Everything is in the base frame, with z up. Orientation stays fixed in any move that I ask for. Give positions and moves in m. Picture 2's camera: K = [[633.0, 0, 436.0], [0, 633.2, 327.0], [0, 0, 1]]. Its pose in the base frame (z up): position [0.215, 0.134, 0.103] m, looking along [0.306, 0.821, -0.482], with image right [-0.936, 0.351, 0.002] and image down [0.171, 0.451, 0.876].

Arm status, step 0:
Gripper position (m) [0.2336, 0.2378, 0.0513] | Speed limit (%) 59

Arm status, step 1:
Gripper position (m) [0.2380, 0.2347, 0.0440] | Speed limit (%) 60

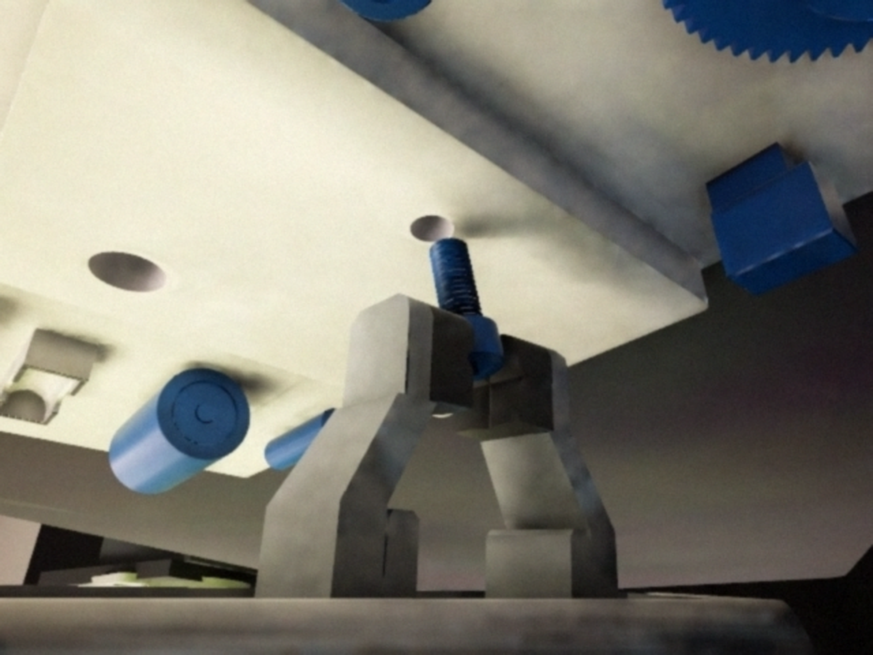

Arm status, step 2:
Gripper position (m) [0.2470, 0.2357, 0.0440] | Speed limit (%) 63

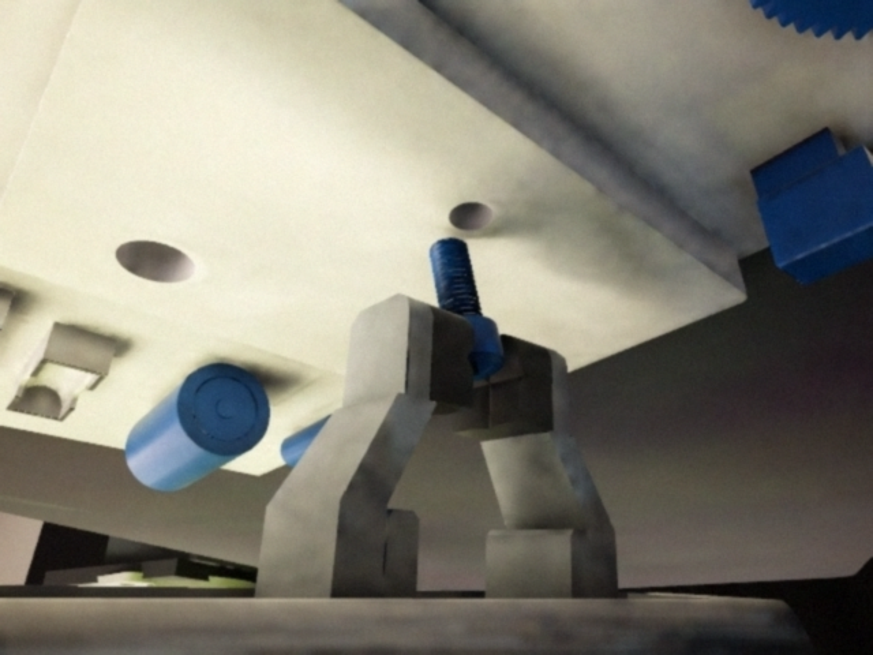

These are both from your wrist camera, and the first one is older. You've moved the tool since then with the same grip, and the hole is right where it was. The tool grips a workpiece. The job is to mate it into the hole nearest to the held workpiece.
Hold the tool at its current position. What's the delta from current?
[0.0000, 0.0000, 0.0000]
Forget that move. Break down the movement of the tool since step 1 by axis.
[0.0090, 0.0010, 0.0000]
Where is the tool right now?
[0.2470, 0.2357, 0.0440]
